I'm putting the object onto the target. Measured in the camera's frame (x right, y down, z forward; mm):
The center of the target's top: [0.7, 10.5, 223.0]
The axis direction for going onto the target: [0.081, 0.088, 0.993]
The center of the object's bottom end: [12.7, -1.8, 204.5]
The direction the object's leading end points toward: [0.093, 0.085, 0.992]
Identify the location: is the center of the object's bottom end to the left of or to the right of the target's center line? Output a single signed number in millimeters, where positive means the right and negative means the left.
14
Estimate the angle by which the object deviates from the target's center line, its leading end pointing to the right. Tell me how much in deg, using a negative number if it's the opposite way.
0.7
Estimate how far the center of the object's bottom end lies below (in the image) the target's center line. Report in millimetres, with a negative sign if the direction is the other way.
-11
